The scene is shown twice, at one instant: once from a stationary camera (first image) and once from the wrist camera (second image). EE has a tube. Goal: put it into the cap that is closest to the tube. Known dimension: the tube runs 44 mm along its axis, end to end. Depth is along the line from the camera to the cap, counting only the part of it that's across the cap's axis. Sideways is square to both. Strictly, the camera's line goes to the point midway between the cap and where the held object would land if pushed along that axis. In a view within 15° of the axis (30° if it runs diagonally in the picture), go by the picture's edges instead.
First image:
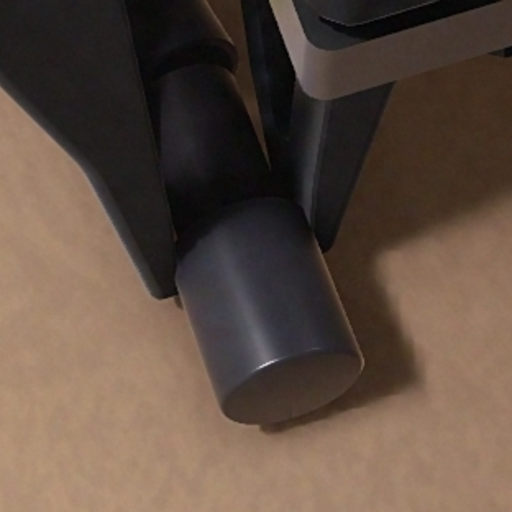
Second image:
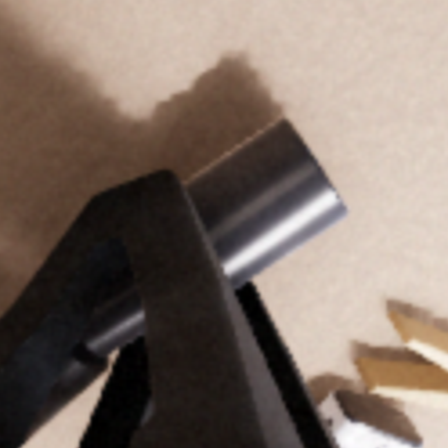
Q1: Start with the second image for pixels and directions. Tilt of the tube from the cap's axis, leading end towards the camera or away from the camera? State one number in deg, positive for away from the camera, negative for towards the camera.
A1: -4
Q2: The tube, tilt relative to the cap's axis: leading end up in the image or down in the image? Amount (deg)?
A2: 9° up
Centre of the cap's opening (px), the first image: (179, 89)
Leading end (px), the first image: (185, 100)
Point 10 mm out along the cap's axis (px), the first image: (214, 147)
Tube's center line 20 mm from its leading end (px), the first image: (231, 226)
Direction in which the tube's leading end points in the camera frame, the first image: [-0.24, -0.89, 0.39]
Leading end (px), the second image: (81, 320)
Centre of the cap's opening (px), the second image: (71, 327)
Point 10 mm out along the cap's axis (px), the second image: (116, 285)
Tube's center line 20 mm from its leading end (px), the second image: (188, 250)
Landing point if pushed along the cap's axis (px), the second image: (72, 329)
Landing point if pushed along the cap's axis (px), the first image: (178, 88)
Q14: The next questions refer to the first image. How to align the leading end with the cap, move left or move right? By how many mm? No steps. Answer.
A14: 0.0 mm
